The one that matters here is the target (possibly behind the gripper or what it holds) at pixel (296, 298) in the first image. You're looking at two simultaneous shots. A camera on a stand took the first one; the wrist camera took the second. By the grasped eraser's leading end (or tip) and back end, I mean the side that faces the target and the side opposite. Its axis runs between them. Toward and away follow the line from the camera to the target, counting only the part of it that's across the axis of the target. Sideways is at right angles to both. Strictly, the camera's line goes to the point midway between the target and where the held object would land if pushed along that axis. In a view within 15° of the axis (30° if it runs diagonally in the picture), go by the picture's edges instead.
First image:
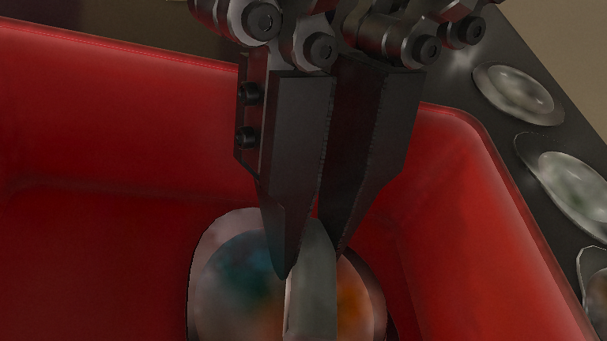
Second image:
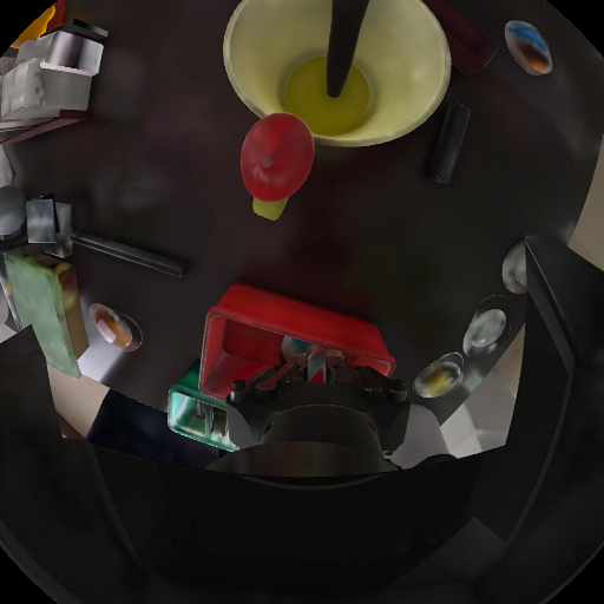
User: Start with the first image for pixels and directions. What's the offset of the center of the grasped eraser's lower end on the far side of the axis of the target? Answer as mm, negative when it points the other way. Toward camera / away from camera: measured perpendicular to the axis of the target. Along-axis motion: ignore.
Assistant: -0.2
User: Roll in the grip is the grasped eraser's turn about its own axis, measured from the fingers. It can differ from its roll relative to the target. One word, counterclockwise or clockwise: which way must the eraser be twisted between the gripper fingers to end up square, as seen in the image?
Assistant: counterclockwise
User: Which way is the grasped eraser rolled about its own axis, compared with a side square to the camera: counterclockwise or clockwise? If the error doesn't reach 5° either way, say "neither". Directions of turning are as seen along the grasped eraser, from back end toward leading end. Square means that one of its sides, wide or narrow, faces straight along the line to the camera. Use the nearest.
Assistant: Counterclockwise
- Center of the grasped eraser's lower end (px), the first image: (306, 285)
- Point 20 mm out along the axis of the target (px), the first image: (319, 265)
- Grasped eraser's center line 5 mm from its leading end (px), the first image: (311, 277)
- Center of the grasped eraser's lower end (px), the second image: (313, 360)
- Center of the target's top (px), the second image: (313, 354)
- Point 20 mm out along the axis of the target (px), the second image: (313, 368)
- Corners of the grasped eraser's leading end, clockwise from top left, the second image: (316, 345), (328, 350), (310, 374), (298, 370)
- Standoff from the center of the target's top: 8.8 mm
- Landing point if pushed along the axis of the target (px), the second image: (313, 354)
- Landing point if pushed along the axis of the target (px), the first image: (296, 299)
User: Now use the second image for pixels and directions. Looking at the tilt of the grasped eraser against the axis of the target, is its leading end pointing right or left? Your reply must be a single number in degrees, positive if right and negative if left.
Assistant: +1
